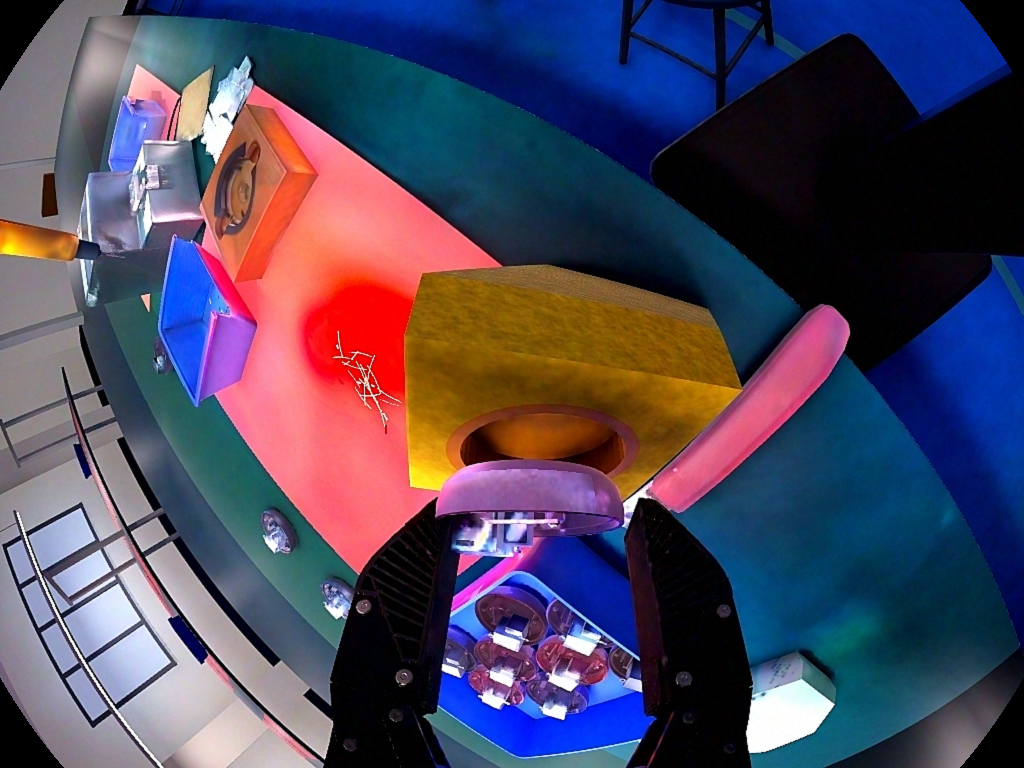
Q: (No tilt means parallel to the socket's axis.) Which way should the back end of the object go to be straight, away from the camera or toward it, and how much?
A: Toward the camera, 9 degrees.
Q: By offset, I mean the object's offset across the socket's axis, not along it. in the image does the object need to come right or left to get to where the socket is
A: right
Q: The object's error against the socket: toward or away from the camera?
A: Toward
